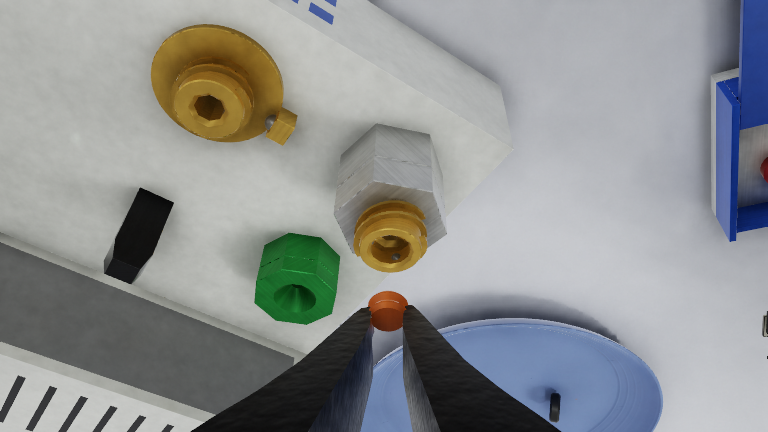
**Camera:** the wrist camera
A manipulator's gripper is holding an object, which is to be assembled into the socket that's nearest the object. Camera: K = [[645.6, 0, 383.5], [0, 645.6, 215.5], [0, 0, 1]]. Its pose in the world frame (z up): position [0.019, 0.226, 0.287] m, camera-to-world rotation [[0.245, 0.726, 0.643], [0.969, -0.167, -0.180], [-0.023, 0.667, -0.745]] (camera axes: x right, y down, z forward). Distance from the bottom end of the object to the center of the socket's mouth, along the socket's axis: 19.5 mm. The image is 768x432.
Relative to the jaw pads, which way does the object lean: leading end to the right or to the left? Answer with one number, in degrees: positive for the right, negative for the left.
0
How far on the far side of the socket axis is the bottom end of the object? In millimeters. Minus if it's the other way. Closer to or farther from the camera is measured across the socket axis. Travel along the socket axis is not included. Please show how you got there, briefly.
Leading end at (388, 302), socket at (390, 251)
Gap along the axis ≈ 19.5 mm
Pushed straight in, it lands at (389, 256)
Its miss has a component of 4.3 px further from the camera
Scale that way ≈ 2.2 px/mm
Offset = 4.3 / 2.2 = 2.0 mm
=> 2.0
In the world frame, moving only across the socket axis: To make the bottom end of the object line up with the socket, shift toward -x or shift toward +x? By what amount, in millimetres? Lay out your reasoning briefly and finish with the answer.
Move to the right ≈ 0.2 mm, along [0.25, 0.97, 0.00]
Move further from the camera ≈ -2.0 mm, along [0.97, -0.25, 0.00]
x: 0.2 × 0.25 + -2.0 × 0.97 = -1.9 mm
=> -x, 1.9 mm
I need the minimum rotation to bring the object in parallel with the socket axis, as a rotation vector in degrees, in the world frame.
[1, 4, 0]
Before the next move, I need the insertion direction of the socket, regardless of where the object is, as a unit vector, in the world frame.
[0.00, 0.00, -1.00]
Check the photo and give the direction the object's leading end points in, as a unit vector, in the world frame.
[0.07, -0.01, -1.00]
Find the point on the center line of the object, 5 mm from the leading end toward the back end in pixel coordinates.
(387, 314)
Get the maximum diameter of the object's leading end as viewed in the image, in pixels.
40 px
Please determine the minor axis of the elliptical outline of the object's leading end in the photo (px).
28 px
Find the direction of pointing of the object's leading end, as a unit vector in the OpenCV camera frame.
[0.03, -0.61, 0.79]
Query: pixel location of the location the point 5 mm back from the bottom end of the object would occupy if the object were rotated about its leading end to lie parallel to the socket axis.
(388, 315)
